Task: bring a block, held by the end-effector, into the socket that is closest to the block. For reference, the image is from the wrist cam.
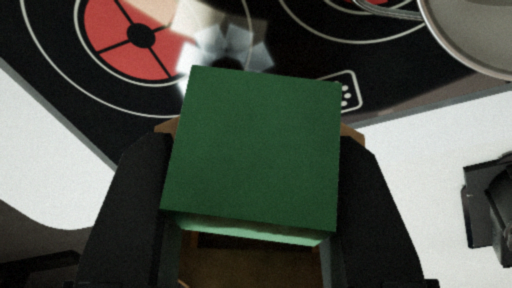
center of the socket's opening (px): (257, 189)
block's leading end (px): (254, 174)
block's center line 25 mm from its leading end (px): (257, 142)
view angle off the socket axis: 15 deg
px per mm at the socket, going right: 3.0
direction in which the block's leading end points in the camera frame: [-0.03, 0.37, 0.93]
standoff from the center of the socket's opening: 16.2 mm
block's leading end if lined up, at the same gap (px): (257, 174)
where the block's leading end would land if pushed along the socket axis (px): (254, 188)
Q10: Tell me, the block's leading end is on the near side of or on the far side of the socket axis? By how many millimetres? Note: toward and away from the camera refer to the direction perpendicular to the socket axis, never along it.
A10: far side, 0.1 mm
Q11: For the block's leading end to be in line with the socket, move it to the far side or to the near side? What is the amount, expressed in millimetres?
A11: near side, 0.1 mm
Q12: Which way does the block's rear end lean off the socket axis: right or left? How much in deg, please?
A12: right, 1 deg
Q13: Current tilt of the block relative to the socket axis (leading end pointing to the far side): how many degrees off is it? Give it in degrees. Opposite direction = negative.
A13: 0
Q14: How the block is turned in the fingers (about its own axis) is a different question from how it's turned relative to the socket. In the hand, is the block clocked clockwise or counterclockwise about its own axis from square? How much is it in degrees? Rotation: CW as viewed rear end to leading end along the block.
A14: clockwise, 8 deg
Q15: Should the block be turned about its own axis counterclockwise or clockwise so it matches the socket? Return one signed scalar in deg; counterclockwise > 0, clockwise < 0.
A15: 5
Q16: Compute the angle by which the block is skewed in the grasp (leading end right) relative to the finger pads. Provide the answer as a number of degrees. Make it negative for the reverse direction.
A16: 0
